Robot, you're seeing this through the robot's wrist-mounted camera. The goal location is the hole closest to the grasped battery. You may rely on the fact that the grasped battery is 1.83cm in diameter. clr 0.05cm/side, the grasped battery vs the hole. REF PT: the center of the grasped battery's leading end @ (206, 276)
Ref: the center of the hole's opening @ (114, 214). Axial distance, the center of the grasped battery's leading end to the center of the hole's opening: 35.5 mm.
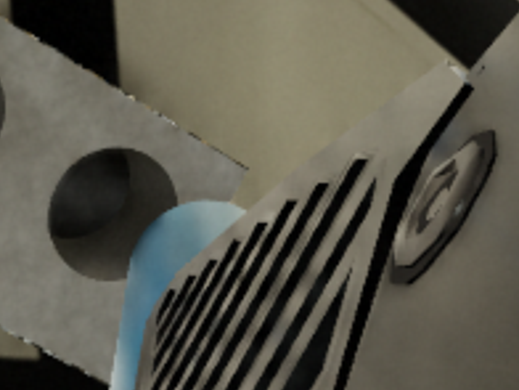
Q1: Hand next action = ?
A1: Swing the grasped battery's rear end 17.5° to the right, pivoting on its leading end. Move the grasped battery 2.2 mm to the left. Then slide it straight in.
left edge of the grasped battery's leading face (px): (128, 275)
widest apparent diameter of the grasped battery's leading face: 156 px
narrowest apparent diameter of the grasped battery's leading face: 153 px
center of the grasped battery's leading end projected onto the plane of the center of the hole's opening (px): (128, 214)
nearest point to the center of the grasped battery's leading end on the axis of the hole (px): (189, 276)
